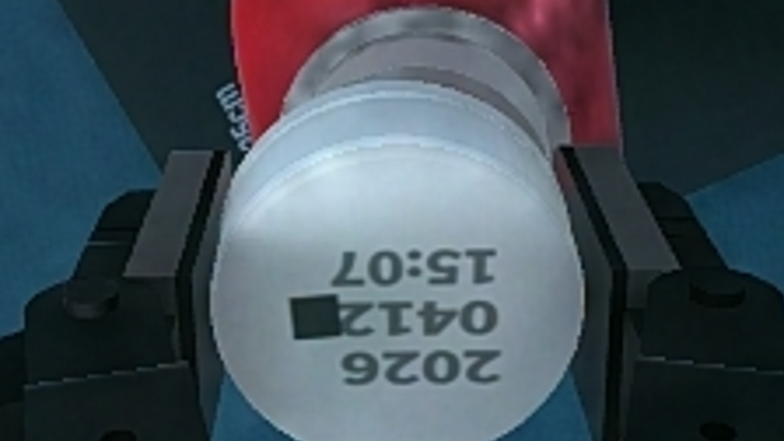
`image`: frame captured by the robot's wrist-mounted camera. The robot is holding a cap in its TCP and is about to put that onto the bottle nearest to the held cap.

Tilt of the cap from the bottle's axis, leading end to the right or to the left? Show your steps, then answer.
Leading end at (393, 241)
10 mm back along its center line: (396, 283)
If it were straight, that would be at (387, 278)
The difference has a component of 9.0 px to the right
At about 9.16 px/mm, that's 9.0 / 9.16 = 1.0 mm
Its tail end leans asin(1.0 / 10) = 6° that way, so its leading end points to the left
Answer: Left
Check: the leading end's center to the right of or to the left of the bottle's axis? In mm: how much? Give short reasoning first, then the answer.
Leading end at (393, 241), bottle at (417, 197)
Gap along the axis ≈ 12.2 mm
Pushed straight on, it lands at (400, 202)
Its miss has a component of 16.5 px to the left
Scale that way ≈ 8.02 px/mm
Offset = 16.5 / 8.02 = 2.1 mm
Answer: 2.1 mm left
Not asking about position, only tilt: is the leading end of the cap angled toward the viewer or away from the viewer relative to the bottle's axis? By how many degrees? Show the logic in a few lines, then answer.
If it were straight, the cap would be seen about 24° from end-on
It's seen about 27° from end-on
Its tail end leans 27 - 24 = 3° away from the viewer, so its leading end points toward the viewer
Answer: 3° toward
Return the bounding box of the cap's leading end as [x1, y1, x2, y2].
[220, 78, 566, 389]
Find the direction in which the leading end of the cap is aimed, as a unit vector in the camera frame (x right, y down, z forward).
[0.00, -0.38, 0.92]
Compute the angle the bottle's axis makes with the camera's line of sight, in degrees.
22
